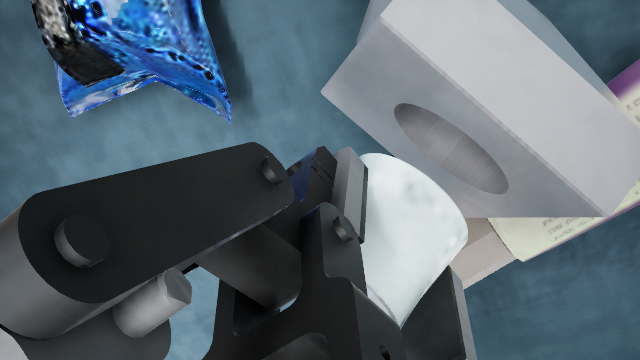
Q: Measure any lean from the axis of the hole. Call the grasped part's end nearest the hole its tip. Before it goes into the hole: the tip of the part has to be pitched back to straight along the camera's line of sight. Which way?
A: Toward the lens
